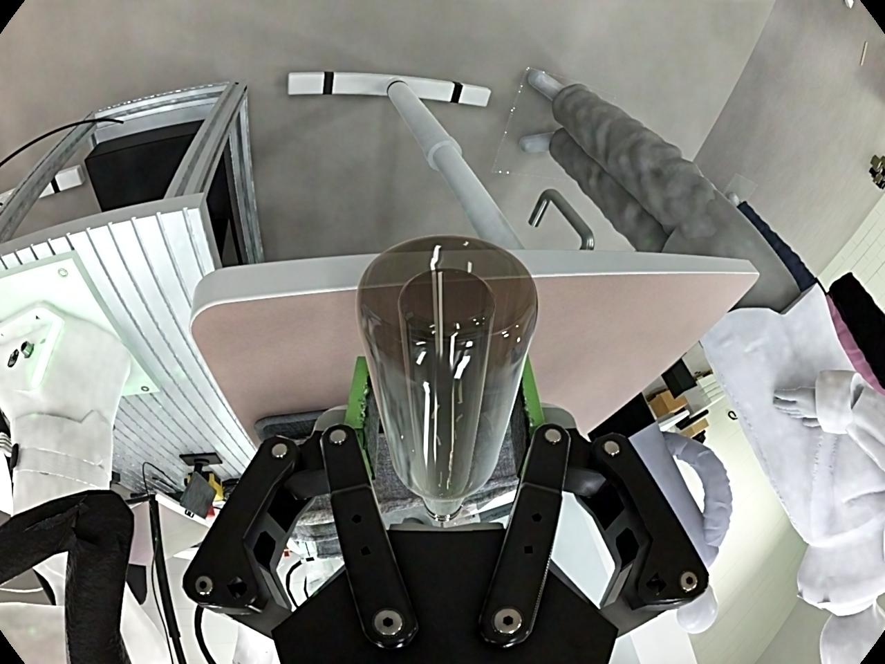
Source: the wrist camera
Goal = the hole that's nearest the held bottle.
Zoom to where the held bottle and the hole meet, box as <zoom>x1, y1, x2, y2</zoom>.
<zoom>370, 390, 570, 590</zoom>
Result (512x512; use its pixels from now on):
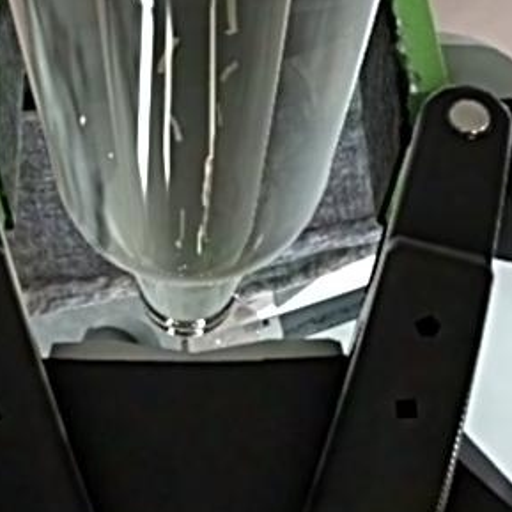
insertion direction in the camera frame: [-0.24, 0.60, 0.76]
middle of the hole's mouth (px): (121, 353)
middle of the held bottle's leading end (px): (187, 296)
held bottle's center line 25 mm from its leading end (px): (188, 267)
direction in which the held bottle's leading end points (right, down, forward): [0.00, 0.70, 0.72]
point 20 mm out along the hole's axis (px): (130, 347)
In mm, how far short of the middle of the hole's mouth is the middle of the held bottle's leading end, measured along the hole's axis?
Unclear from nearly end-on: probably 103 to 143 mm. A side view would settle it.
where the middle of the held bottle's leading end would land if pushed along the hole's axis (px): (110, 353)
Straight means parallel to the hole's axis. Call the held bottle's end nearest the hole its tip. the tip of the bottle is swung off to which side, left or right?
right
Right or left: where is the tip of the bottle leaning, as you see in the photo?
right
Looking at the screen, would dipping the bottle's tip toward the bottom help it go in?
No
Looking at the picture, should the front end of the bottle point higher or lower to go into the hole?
higher
